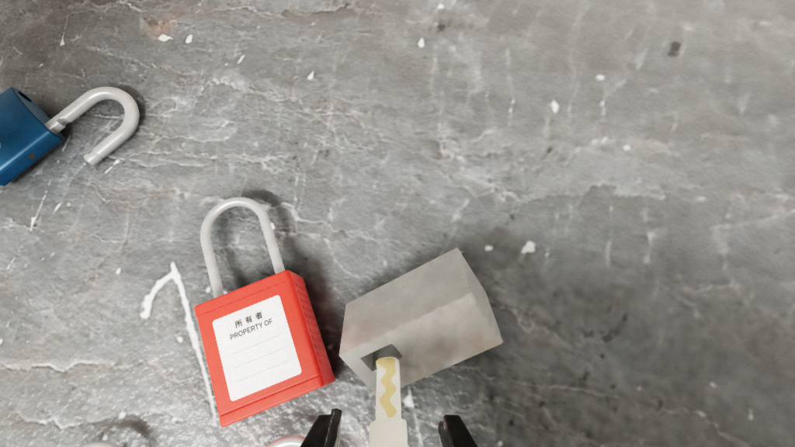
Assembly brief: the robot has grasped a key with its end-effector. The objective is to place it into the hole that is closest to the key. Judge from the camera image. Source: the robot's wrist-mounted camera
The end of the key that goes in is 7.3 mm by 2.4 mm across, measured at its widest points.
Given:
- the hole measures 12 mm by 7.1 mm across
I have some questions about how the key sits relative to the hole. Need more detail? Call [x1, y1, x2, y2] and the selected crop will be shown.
[310, 297, 460, 447]
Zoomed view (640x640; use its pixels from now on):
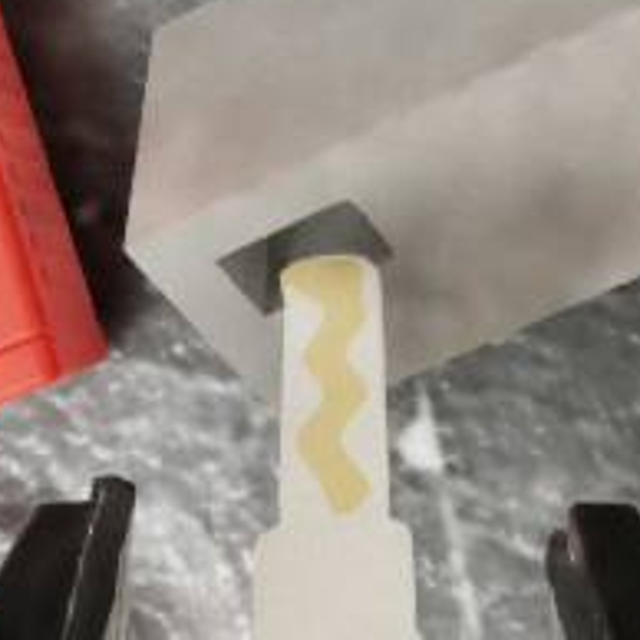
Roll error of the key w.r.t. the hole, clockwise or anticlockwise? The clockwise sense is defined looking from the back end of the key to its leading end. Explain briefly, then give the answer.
Across its leading end, its midline runs from [283, 268] to [376, 261]
Matched to the hole, that would run from [290, 283] to [369, 246]
So it's rolled about 27° clockwise
Answer: Clockwise
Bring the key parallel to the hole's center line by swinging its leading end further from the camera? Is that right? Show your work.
Leading end at [330, 265]
20 mm back along its center line: [330, 500]
If it were straight, that would be at [330, 506]
The difference has a component of 6.1 px nearer to the camera
At about 10.38 px/mm, that's 6.1 / 10.38 = 0.6 mm
Its back end leans asin(0.6 / 20) = 2° that way, so its leading end points further from the camera
Answer: No
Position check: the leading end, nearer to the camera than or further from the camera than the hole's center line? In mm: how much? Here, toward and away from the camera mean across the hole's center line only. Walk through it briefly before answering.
Leading end at [330, 265], hole at [305, 258]
Gap along the axis ≈ 1.3 mm
Pushed straight in, it lands at [330, 251]
Its miss has a component of 6.6 px nearer to the camera
Scale that way ≈ 9.74 px/mm
Offset = 6.6 / 9.74 = 0.7 mm
Answer: Nearer, 0.7 mm
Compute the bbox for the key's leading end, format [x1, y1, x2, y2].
[281, 249, 377, 280]
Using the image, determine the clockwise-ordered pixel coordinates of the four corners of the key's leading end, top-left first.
[281, 256], [375, 249], [377, 273], [285, 280]
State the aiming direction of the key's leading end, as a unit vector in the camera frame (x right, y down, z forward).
[-0.02, -0.44, 0.90]
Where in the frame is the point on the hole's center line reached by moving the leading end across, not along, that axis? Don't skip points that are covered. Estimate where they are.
[305, 271]
